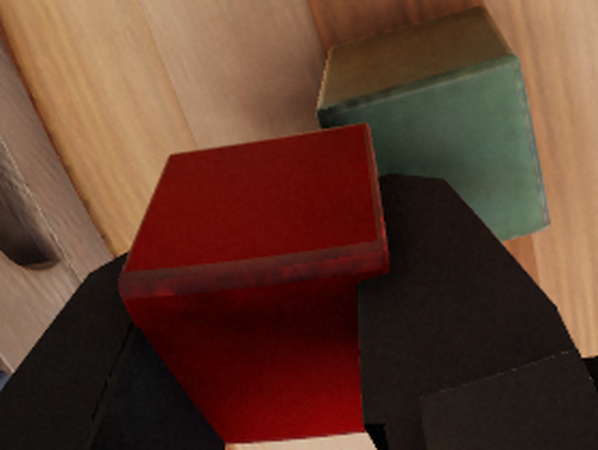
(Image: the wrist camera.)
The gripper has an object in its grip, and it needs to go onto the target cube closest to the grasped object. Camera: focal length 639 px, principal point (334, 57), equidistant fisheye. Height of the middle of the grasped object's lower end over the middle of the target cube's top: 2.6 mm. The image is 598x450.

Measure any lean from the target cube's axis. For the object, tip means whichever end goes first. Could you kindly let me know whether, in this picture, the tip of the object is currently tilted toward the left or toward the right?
The tip is tilted toward the left.
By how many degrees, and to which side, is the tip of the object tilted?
4° to the left
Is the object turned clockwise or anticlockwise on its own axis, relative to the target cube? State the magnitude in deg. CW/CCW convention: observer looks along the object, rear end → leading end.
7° clockwise
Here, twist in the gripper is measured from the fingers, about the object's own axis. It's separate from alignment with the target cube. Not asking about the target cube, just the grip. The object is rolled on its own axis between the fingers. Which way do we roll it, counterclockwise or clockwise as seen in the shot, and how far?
Counterclockwise, 8°
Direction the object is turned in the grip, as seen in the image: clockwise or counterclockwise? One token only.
clockwise
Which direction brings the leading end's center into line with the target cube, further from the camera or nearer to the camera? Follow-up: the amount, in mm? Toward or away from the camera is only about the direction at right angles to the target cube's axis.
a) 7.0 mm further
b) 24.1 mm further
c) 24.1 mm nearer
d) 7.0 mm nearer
d
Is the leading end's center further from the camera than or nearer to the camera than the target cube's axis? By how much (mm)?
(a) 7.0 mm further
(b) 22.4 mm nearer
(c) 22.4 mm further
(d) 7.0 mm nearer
a
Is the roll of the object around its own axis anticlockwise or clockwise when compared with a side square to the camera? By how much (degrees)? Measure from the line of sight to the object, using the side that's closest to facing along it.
16° anticlockwise
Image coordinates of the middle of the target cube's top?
(441, 176)
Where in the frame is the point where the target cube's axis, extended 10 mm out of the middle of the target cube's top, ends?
(448, 215)
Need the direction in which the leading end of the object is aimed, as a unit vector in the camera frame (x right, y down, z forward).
[-0.01, -0.35, 0.94]
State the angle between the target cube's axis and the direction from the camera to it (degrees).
31
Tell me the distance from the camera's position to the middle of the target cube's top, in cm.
9.4 cm
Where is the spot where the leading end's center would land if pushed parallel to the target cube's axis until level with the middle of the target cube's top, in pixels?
(291, 212)
